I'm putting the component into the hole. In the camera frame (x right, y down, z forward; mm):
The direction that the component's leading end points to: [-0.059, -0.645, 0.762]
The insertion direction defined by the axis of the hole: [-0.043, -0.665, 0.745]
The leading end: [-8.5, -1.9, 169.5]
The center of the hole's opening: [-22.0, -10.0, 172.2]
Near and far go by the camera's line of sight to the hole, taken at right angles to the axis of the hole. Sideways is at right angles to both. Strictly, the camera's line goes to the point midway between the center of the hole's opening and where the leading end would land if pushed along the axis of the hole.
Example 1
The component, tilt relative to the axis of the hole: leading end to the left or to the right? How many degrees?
1° left

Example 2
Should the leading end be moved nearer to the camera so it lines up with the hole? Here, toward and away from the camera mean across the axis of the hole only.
yes

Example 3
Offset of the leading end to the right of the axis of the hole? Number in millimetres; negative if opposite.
13.5

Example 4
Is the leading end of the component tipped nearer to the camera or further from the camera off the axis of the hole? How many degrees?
2° further
